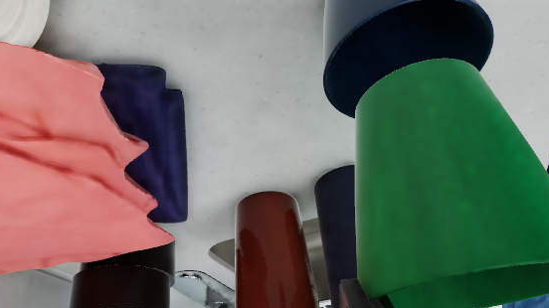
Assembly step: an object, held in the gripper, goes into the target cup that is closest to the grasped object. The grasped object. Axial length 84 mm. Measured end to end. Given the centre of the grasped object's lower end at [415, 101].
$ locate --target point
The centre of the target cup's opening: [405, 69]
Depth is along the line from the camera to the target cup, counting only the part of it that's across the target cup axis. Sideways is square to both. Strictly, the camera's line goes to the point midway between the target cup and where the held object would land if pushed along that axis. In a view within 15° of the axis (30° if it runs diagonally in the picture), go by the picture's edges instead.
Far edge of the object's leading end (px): [424, 129]
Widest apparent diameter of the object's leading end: 133 px
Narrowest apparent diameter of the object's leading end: 67 px
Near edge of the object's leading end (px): [404, 65]
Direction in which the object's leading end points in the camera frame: [-0.10, -0.92, 0.39]
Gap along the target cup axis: 33.1 mm
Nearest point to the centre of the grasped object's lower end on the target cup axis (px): [421, 122]

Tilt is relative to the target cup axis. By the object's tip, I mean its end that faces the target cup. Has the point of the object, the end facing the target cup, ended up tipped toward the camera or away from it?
Toward the camera

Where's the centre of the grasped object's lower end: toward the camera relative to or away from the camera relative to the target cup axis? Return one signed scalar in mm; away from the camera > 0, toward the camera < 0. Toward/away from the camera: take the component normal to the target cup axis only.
-16.2

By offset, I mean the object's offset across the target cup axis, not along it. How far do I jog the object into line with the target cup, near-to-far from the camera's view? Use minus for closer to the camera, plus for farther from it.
+16.2 mm
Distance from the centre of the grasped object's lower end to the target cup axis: 16.2 mm
